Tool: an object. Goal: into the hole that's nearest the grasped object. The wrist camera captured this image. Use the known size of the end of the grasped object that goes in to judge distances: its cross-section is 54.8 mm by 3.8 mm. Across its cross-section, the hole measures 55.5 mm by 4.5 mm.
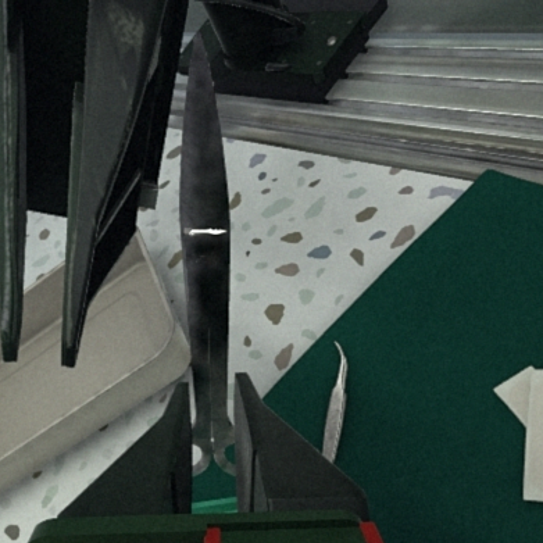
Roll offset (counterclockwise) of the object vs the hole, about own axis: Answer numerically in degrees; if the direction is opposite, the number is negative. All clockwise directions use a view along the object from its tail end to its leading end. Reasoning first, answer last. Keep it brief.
Across its leading end, its midline runs from (162, 478) to (264, 475)
Matched to the hole, that would run from (162, 483) to (263, 469)
So it's rolled about 8° clockwise
Answer: -8

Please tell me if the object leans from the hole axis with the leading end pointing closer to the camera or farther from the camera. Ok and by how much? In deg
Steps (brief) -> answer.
If it were straight, the object would be seen about 43° from end-on
It's seen about 37° from end-on
Its tail end leans 43 - 37 = 6° closer to the camera, so its leading end points farther from the camera
Answer: Farther, 6 deg

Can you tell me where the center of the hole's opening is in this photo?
(205, 510)

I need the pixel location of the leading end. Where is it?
(213, 476)

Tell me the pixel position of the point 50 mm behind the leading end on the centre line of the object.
(210, 382)

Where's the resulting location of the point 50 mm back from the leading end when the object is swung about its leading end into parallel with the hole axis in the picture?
(208, 372)

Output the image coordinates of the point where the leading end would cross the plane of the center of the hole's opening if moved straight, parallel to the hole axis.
(215, 510)
